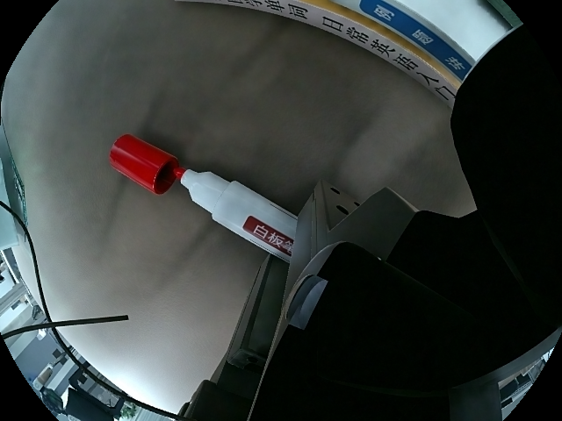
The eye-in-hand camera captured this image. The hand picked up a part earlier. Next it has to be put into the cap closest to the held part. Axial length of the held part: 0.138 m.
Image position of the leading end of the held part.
(174, 169)

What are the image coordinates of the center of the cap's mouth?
(167, 176)

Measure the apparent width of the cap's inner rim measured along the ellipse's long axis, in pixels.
35 px

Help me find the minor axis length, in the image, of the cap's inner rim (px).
16 px

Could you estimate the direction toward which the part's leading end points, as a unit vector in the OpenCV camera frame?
[-0.86, -0.50, -0.05]

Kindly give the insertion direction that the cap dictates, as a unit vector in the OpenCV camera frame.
[-0.89, -0.45, -0.04]

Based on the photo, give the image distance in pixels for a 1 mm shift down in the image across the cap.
2.5

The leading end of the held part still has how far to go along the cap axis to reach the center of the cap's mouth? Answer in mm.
2 mm

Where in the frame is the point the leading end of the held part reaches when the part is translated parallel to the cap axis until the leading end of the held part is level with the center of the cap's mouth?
(171, 167)

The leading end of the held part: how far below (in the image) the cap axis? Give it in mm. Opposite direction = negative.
-4

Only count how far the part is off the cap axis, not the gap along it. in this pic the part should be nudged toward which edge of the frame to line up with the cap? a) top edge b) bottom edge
b

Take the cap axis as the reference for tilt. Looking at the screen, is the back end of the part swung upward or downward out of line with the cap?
downward

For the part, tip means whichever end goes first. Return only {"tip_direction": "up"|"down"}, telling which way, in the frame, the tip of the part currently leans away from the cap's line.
{"tip_direction": "up"}

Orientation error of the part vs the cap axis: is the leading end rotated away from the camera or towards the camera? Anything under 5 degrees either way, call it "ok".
ok
